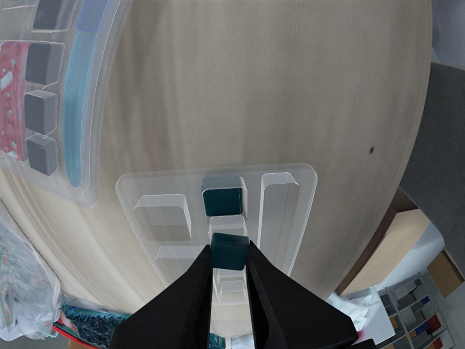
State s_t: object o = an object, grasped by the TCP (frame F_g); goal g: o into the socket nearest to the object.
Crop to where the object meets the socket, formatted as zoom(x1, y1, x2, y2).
zoom(160, 180, 260, 280)
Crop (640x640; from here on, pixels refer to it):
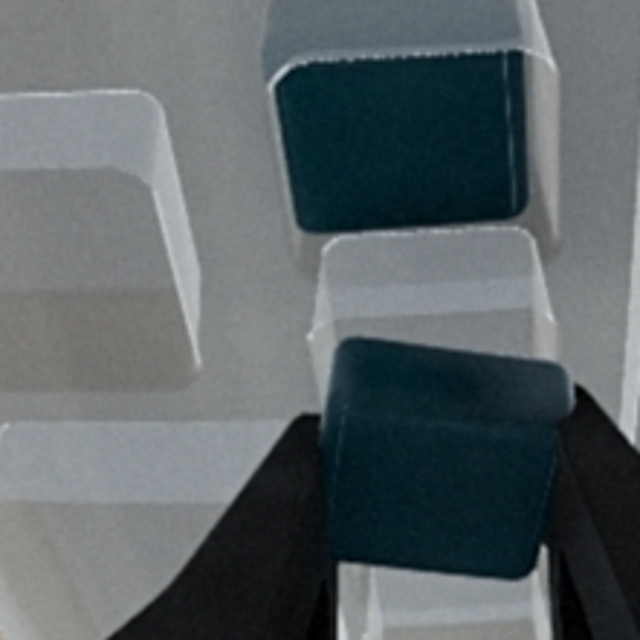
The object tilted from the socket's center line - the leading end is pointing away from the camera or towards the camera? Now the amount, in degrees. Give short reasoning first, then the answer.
If it were straight, the object would be seen about 52° from end-on
It's seen about 42° from end-on
Its back end leans 52 - 42 = 10° towards the camera, so its leading end points away from the camera
Answer: away, 10°
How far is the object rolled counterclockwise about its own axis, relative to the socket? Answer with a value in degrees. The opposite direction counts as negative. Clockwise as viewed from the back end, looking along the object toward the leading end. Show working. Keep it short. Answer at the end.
Across its leading end, its midline runs from (325, 410) to (550, 437)
Matched to the socket, that would run from (325, 426) to (552, 421)
So it's rolled about 11° clockwise
Answer: -11
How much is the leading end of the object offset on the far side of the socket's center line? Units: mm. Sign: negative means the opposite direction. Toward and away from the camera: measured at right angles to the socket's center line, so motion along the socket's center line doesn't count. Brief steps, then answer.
Leading end at (438, 425), socket at (437, 399)
Gap along the axis ≈ 5.1 mm
Pushed straight in, it lands at (436, 381)
Its miss has a component of 18.4 px towards the camera
Scale that way ≈ 6.79 px/mm
Offset = 18.4 / 6.79 = 2.7 mm
Answer: -2.7
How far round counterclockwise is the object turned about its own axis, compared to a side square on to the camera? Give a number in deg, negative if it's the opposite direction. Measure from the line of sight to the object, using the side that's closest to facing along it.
-7
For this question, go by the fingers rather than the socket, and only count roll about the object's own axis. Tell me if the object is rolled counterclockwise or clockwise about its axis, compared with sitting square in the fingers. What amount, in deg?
clockwise, 9°
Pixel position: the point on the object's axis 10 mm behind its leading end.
(436, 505)
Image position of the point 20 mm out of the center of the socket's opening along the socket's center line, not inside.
(447, 582)
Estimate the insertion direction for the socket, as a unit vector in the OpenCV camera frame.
[-0.05, -0.53, 0.85]
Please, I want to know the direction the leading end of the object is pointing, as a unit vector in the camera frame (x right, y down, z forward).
[0.00, -0.37, 0.93]
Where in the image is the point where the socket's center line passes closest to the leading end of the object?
(439, 443)
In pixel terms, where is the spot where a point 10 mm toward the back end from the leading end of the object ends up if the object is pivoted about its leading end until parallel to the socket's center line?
(443, 517)
